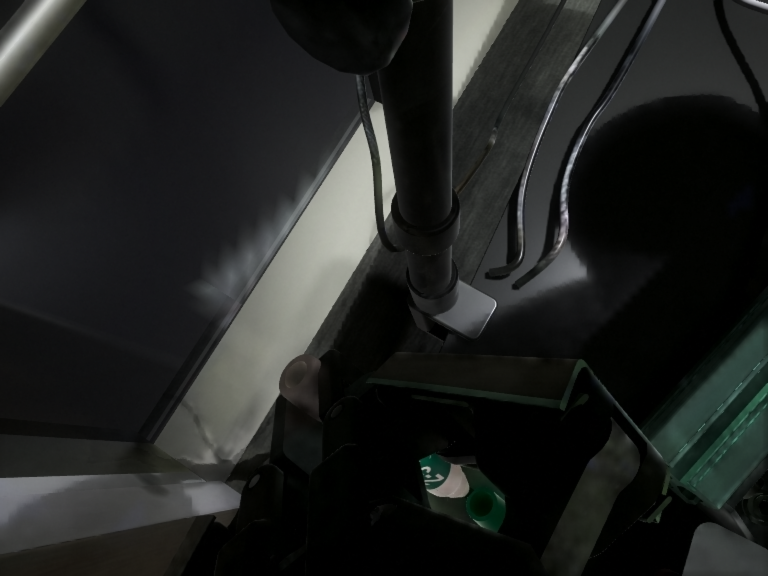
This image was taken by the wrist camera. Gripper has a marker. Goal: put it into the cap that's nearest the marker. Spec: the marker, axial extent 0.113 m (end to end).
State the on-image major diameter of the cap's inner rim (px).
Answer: 26
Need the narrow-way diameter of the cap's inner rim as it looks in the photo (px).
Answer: 23
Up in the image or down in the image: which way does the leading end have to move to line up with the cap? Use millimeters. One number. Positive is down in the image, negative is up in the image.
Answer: -6.8
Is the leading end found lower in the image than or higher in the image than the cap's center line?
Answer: Lower
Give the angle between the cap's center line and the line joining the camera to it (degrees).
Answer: 30
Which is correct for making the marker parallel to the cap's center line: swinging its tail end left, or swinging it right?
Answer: Right
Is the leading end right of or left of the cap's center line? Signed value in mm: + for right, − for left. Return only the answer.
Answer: 7.0
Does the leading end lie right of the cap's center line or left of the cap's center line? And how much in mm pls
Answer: 7.0 mm right
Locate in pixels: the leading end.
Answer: (470, 492)
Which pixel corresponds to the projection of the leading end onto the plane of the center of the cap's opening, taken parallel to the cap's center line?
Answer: (496, 514)
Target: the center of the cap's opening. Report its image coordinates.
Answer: (481, 503)
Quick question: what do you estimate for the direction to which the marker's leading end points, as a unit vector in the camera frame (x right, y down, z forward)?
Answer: [0.58, 0.56, 0.60]
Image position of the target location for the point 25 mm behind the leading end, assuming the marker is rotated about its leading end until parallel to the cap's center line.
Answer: (444, 470)
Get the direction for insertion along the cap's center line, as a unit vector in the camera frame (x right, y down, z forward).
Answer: [0.53, 0.59, 0.61]
